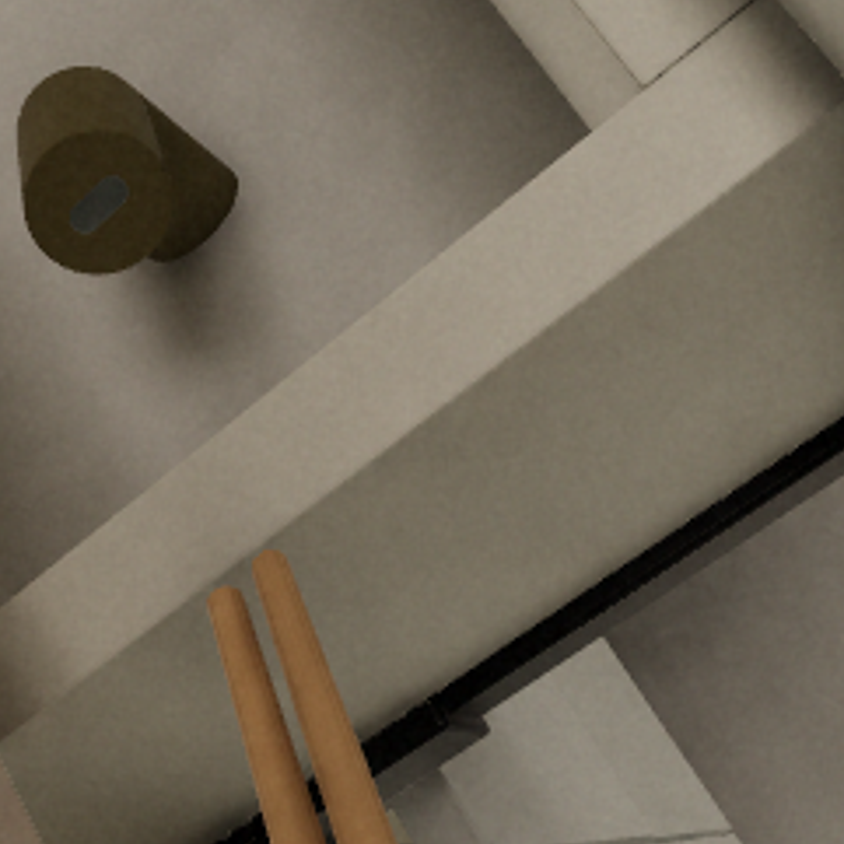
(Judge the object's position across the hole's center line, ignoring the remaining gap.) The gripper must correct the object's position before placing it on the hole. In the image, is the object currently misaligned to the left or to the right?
To the right

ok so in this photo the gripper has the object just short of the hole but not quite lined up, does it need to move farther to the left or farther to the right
farther to the left

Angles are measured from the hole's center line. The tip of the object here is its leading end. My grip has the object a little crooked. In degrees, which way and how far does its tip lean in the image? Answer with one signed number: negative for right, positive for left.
2°

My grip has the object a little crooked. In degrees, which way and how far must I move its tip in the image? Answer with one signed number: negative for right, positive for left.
-2°

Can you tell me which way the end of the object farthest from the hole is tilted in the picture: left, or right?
Right

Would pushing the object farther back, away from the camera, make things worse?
No

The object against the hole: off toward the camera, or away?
toward the camera
